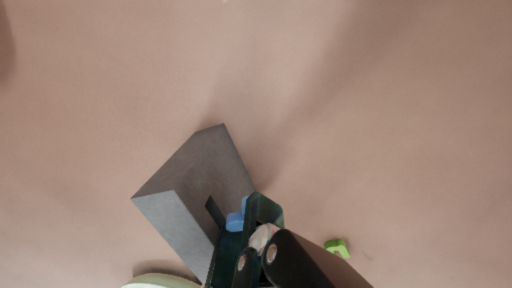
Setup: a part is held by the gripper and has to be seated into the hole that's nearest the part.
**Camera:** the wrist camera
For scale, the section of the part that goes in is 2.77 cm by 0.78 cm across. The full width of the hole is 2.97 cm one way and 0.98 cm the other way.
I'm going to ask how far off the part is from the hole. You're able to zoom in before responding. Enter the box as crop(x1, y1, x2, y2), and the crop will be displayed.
crop(140, 150, 260, 270)
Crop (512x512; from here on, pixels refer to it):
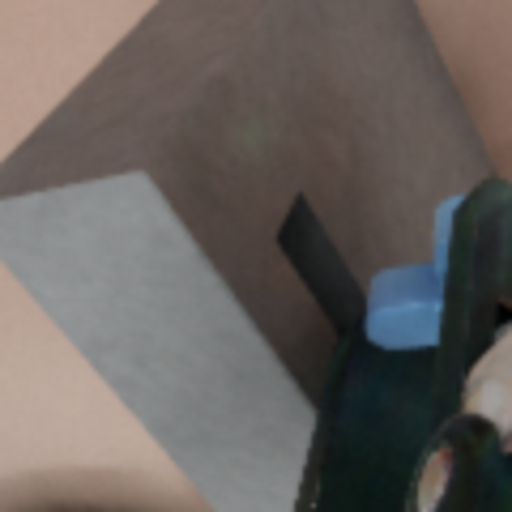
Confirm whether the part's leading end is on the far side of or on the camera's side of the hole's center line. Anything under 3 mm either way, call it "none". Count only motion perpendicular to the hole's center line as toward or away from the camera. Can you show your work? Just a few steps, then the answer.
Leading end at [368, 311], hole at [332, 283]
Gap along the axis ≈ 9.0 mm
Pushed straight in, it lands at [315, 318]
Its miss has a component of 19.1 px towards the camera
Scale that way ≈ 3.73 px/mm
Offset = 19.1 / 3.73 = 5.1 mm
Answer: camera's side
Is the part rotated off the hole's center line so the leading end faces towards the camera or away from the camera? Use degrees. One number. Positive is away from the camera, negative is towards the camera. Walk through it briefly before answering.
If it were straight, the part would be seen about 60° from end-on
It's seen about 76° from end-on
Its tail end leans 76 - 60 = 16° away from the camera, so its leading end points towards the camera
Answer: -16
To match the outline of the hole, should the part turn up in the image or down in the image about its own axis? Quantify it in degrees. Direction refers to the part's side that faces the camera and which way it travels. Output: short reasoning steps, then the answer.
Across its leading end, its midline runs from [365, 333] to [371, 290]
Matched to the hole, that would run from [365, 334] to [371, 290]
So it's rolled about 1° up in the image
Answer: down, 1°
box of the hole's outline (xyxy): [274, 190, 381, 374]
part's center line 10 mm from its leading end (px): [437, 301]
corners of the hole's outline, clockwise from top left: [300, 190], [381, 321], [363, 374], [274, 239]
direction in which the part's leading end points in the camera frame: [-0.98, 0.17, 0.06]
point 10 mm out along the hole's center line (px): [389, 275]
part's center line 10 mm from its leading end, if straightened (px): [431, 303]
